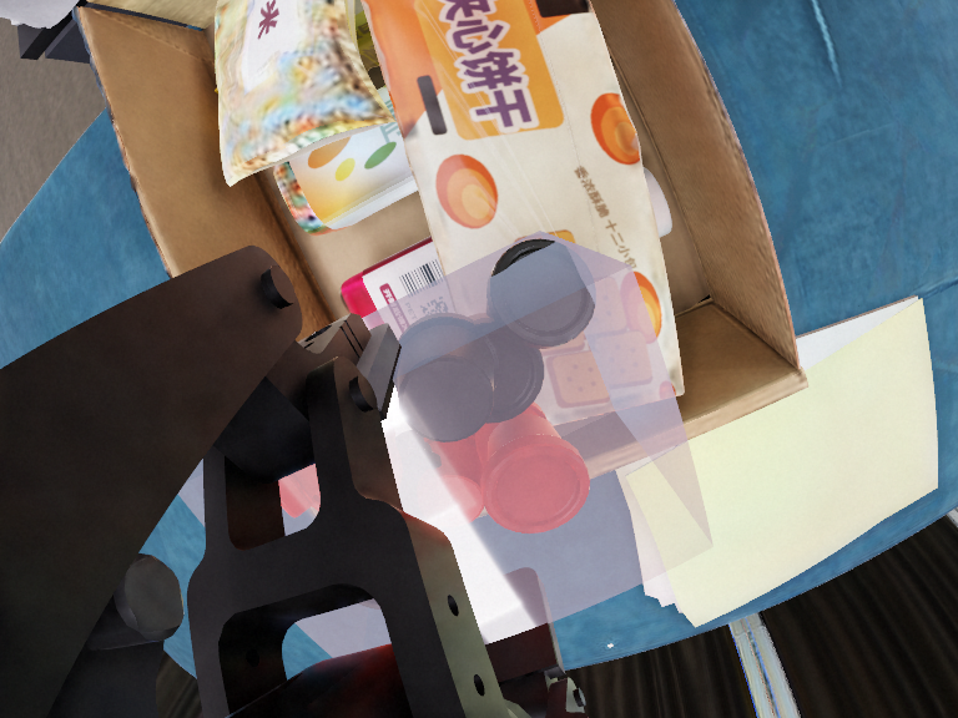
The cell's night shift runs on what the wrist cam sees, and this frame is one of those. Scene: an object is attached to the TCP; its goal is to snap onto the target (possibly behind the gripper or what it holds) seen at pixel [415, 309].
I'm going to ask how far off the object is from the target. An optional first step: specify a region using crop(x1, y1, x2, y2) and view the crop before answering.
crop(120, 60, 710, 650)
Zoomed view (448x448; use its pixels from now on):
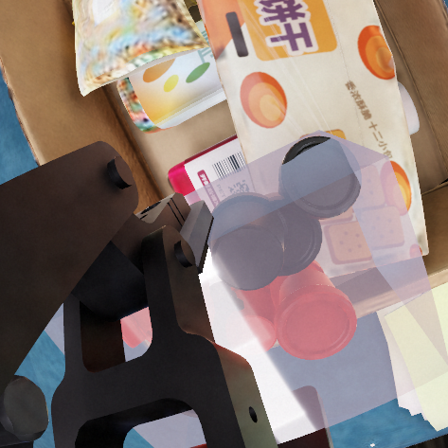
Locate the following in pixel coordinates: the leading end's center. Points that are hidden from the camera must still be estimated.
(251, 250)
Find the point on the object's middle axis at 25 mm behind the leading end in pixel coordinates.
(253, 272)
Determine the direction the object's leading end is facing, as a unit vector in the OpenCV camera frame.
[-0.07, -0.33, 0.94]
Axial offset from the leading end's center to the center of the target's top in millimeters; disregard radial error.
76 mm
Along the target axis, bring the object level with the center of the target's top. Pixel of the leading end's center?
(269, 205)
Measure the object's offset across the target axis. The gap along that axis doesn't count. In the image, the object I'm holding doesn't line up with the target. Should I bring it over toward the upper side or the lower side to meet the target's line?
upper
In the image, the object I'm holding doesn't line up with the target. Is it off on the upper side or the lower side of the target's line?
lower
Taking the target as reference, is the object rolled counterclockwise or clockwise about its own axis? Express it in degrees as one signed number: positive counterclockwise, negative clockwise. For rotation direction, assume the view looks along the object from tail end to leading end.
0.7
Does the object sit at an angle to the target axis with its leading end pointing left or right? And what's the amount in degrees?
10.4° left
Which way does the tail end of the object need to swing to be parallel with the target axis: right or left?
left
